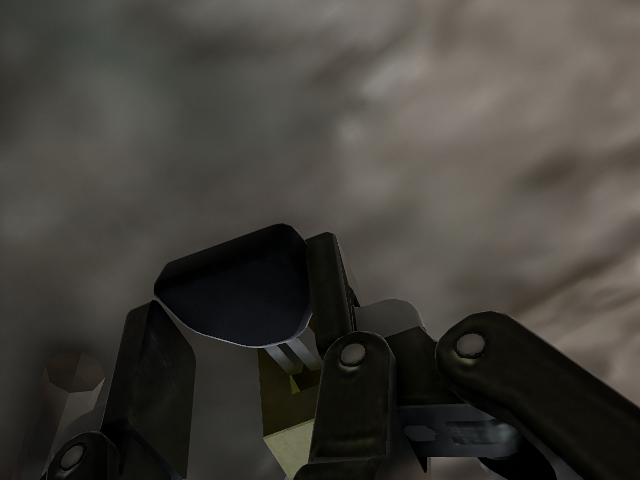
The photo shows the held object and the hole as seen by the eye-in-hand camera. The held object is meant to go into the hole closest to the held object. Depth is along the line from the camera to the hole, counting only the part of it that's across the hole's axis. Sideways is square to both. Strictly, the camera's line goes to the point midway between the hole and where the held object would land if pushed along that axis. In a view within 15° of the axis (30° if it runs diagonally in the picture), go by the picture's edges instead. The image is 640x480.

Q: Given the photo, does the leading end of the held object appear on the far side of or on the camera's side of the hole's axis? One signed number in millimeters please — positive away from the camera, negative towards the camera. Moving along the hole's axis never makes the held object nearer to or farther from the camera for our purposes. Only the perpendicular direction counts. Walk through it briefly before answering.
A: Leading end at x=308, y=362, hole at x=314, y=373
Gap along the axis ≈ 2.6 mm
Pushed straight in, it lands at x=311, y=369
Its miss has a component of 4.9 px away from the camera
Scale that way ≈ 2.6 px/mm
Offset = 4.9 / 2.6 = 1.9 mm
=> 1.9
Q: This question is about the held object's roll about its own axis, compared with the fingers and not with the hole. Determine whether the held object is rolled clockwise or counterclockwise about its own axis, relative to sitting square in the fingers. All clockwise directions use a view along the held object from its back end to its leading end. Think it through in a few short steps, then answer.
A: Across its leading end, its midline runs from x=291, y=366 to x=326, y=358
Square in the fingers, that would run from x=291, y=371 to x=326, y=353
So it's rolled about 19° clockwise
=> clockwise
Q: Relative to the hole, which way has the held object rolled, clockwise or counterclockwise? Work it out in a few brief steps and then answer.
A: Across its leading end, its midline runs from x=291, y=366 to x=326, y=358
Matched to the hole, that would run from x=291, y=372 to x=326, y=352
So it's rolled about 22° clockwise
=> clockwise
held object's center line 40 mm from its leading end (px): x=218, y=259
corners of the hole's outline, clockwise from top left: x=288, y=370, x=335, y=353, x=341, y=375, x=292, y=394
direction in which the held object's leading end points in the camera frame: [0.51, 0.70, 0.50]
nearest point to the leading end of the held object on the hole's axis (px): x=310, y=366
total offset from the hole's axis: 1.9 mm
